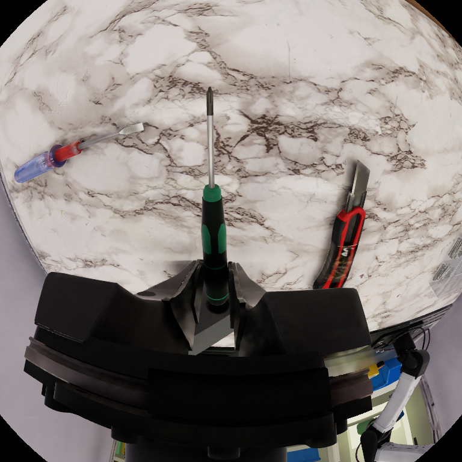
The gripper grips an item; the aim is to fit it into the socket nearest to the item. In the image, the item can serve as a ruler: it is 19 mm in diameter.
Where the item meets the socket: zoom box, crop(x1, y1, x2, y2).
crop(180, 240, 280, 340)
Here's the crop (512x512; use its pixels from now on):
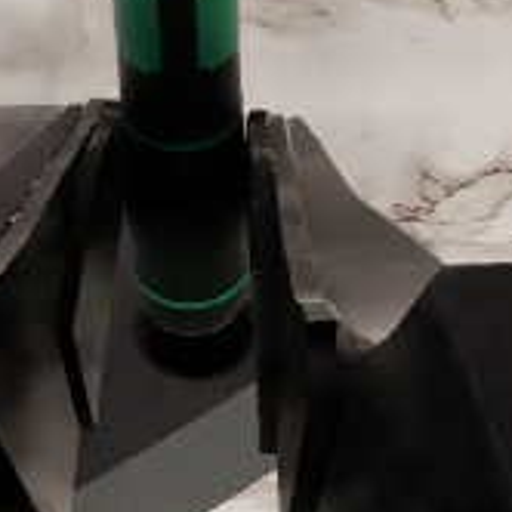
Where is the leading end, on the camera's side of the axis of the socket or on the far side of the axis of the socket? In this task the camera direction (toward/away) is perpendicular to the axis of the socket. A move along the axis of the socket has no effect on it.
camera's side
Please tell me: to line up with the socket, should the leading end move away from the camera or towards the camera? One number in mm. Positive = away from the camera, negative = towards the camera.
+1.7
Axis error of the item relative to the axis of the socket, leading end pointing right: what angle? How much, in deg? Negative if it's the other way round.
0
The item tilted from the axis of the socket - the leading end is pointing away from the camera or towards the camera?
away
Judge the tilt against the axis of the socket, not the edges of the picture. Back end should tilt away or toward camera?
away
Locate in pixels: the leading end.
[192, 295]
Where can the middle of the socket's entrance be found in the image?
[196, 328]
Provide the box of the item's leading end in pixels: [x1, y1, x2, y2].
[142, 254, 243, 339]
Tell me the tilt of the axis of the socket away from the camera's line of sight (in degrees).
35
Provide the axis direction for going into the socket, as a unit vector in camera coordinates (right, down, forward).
[-0.01, 0.82, 0.57]
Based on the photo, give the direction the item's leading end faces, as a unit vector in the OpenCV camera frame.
[-0.02, 0.77, 0.64]
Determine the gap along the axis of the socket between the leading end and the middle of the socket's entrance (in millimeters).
12.1
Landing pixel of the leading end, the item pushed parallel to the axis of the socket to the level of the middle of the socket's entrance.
[195, 336]
